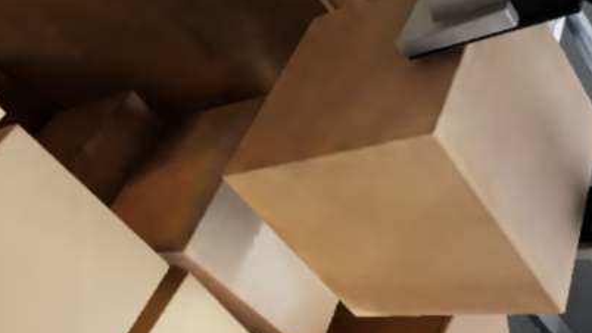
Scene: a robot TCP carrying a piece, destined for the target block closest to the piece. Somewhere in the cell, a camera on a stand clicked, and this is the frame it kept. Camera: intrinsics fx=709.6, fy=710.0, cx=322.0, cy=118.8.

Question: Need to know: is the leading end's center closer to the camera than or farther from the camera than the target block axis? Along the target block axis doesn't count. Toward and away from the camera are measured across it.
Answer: Farther

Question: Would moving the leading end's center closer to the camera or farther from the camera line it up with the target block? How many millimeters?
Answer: 14.7 mm closer

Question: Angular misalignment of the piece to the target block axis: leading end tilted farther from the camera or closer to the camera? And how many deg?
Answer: 0 degrees

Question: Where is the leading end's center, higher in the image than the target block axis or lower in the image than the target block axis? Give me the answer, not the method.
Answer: Lower

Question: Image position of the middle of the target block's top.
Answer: (106, 164)

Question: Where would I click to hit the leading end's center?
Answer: (333, 164)

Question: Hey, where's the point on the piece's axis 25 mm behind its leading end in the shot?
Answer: (410, 153)

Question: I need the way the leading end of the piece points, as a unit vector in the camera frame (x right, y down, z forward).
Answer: [-0.74, 0.15, 0.66]

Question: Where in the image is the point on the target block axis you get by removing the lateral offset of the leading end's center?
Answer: (288, 127)

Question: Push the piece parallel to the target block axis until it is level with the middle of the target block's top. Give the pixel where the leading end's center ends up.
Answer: (149, 191)
